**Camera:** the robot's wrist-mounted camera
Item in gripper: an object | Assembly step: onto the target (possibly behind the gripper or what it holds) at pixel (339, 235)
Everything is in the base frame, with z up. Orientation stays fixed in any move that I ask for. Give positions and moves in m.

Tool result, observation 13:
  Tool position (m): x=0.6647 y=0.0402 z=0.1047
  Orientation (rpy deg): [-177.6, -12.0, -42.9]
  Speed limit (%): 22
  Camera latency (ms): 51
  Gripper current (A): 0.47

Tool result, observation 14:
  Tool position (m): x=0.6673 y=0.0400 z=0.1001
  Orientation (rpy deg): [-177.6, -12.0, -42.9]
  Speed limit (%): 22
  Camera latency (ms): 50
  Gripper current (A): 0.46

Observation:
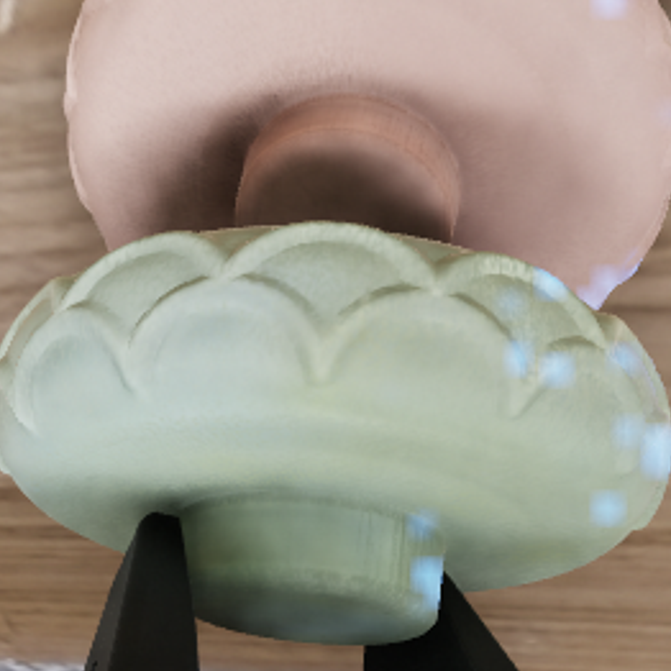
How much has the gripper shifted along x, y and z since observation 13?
x=0.0026 y=-0.0002 z=-0.0046

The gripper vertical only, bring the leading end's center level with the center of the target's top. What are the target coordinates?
x=0.6673 y=0.0400 z=0.0786
